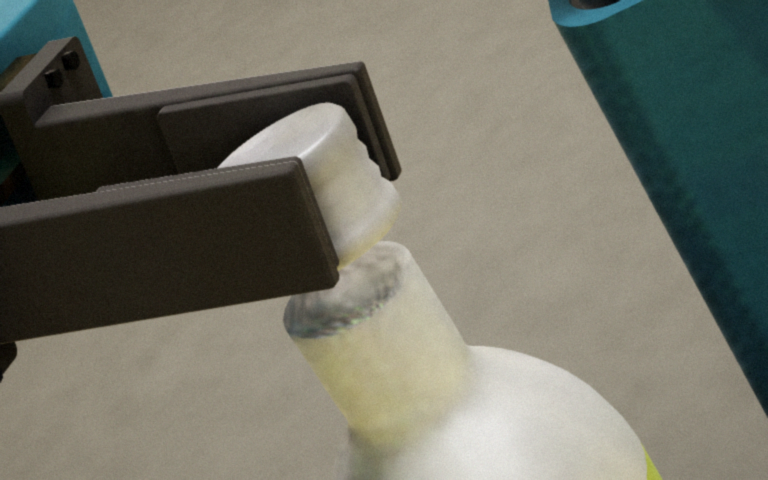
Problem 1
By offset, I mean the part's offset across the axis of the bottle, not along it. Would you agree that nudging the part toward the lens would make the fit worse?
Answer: Yes
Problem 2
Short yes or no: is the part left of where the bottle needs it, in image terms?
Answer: No
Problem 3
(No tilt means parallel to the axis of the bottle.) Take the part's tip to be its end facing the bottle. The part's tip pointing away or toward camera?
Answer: toward
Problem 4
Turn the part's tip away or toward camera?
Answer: away
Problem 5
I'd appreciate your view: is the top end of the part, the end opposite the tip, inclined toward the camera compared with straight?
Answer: No
